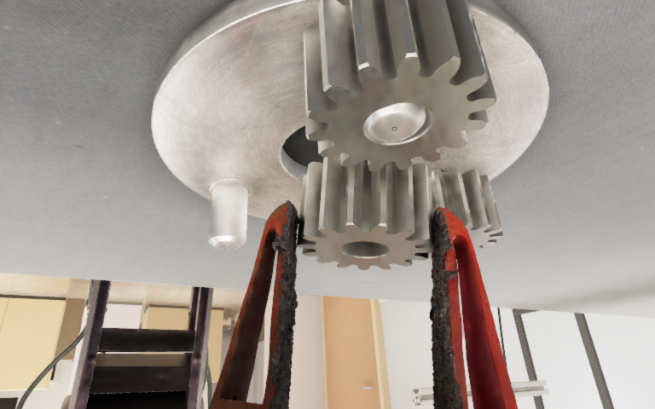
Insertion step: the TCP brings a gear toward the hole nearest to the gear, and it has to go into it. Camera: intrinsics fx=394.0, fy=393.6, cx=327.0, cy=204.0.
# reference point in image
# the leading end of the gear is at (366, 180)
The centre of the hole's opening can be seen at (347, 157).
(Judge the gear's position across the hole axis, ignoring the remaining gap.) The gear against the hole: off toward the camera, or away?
toward the camera

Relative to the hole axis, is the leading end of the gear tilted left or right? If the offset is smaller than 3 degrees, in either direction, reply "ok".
right

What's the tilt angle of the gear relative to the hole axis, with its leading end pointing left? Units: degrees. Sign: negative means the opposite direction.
-6

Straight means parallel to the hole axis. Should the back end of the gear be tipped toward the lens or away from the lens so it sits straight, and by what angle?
Away from the lens, 2°
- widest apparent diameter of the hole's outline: 135 px
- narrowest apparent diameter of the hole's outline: 72 px
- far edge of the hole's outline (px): (351, 187)
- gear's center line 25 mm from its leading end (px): (364, 249)
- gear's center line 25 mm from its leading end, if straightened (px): (373, 250)
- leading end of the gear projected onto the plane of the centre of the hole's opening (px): (362, 141)
